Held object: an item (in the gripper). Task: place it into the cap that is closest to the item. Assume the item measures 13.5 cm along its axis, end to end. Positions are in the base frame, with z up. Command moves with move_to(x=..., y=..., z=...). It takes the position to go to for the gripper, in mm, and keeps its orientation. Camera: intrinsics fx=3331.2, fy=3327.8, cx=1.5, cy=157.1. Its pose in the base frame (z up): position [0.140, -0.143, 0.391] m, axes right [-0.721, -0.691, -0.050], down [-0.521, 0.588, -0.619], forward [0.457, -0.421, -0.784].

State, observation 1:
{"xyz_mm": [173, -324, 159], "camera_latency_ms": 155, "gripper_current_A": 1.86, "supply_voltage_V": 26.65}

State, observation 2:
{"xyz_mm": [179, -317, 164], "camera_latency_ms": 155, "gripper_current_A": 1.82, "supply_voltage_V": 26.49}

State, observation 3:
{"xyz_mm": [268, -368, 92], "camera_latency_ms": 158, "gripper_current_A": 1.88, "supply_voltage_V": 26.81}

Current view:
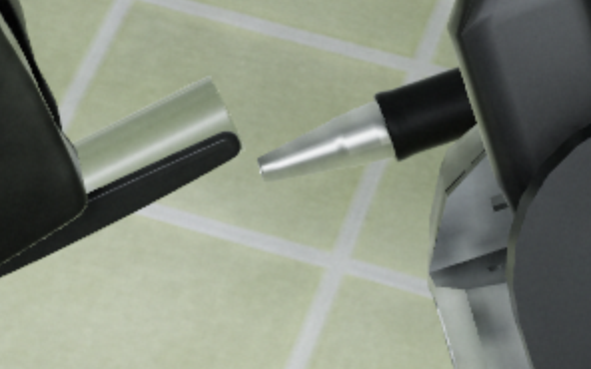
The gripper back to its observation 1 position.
move_to(x=173, y=-324, z=159)
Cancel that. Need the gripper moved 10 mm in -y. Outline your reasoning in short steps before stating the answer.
Now at [268, -368, 92]
Move by [0, -10, 0]
x: 268 + 0 = 268
y: -368 - 10 = -378
z: 92 + 0 = 92
So: move_to(x=268, y=-378, z=92)
